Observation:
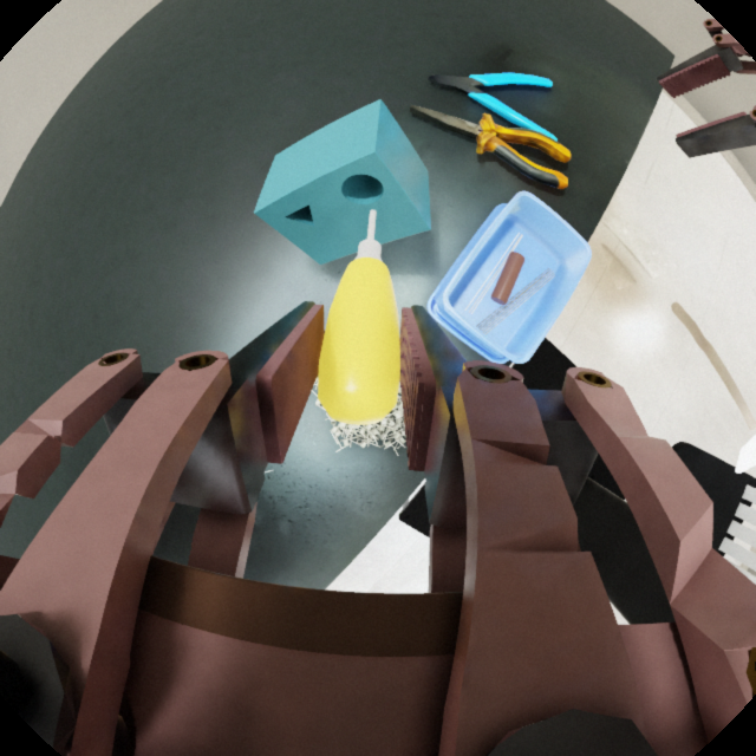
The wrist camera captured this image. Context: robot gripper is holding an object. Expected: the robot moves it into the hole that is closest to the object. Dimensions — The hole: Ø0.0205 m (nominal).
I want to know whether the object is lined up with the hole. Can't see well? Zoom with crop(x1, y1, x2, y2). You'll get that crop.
crop(270, 110, 520, 360)
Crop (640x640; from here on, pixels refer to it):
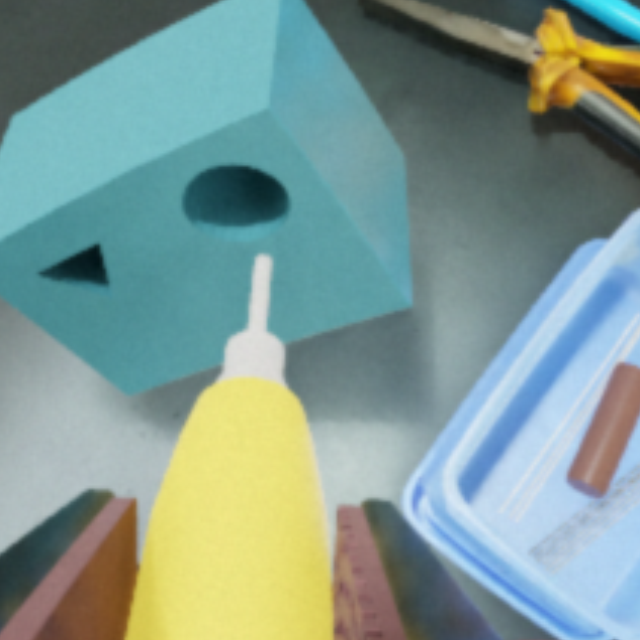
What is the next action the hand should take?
Swing the object's back end 8.5° to the far side, pivoting on its leading end. Shift the object 6 mm left and 3 mm to the far side. Then guide it straight in.
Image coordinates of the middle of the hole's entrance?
(236, 204)
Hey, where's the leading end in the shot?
(263, 261)
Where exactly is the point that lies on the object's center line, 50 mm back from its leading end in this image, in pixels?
(243, 476)
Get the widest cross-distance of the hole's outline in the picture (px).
108 px
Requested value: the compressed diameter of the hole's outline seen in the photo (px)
76 px
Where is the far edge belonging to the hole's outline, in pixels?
(232, 241)
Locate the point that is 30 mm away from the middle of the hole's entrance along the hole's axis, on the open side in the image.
(222, 319)
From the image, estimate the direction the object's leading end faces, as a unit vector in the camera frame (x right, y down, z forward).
[0.04, -0.91, 0.42]
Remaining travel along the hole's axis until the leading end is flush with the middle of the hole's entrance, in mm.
18 mm
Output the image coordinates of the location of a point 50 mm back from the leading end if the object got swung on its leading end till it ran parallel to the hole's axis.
(242, 504)
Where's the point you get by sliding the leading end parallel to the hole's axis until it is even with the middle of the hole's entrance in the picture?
(269, 197)
